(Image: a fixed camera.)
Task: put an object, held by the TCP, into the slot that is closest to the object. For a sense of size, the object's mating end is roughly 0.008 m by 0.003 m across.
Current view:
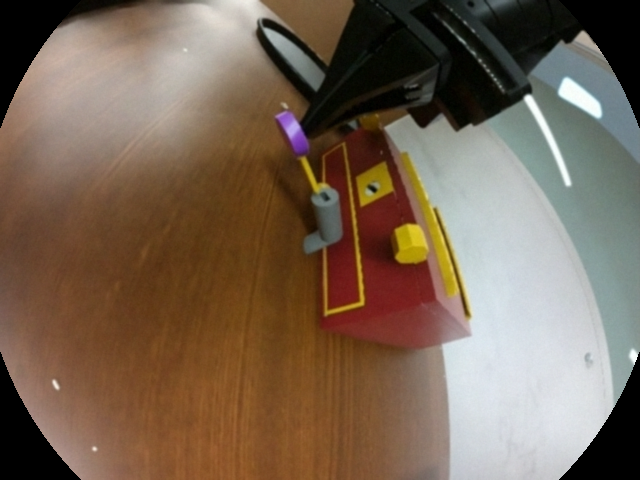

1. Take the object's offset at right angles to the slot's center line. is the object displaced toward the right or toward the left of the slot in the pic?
toward the left
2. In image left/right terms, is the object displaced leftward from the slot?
Yes
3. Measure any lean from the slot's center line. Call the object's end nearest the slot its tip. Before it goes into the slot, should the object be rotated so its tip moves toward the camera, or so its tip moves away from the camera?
It should be rotated so its tip moves away from the camera.
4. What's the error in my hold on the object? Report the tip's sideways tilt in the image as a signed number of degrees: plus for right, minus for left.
10°
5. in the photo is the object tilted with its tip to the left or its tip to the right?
right
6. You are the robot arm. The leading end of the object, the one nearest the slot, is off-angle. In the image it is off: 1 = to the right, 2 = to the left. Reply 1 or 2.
1
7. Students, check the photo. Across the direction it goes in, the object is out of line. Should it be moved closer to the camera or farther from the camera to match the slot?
Closer
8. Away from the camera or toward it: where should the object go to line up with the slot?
Toward it
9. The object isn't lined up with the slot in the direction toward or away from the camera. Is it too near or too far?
Too far
